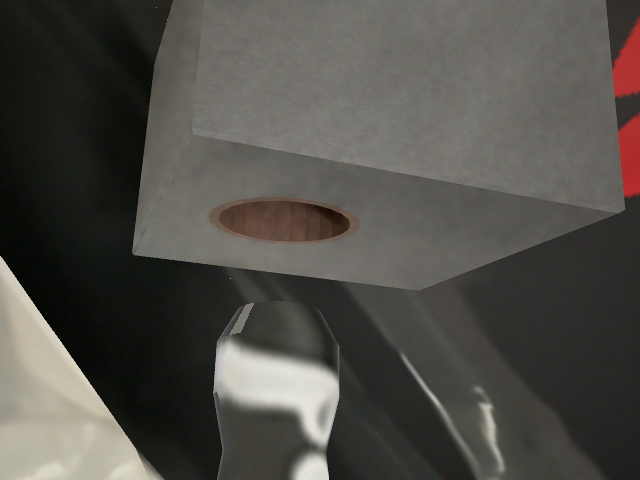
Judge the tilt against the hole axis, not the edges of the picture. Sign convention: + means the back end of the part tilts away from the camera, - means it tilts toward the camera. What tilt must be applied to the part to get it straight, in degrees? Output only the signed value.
+5.6
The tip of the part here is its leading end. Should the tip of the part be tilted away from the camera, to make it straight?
No
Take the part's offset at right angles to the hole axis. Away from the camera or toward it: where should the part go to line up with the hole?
Toward it
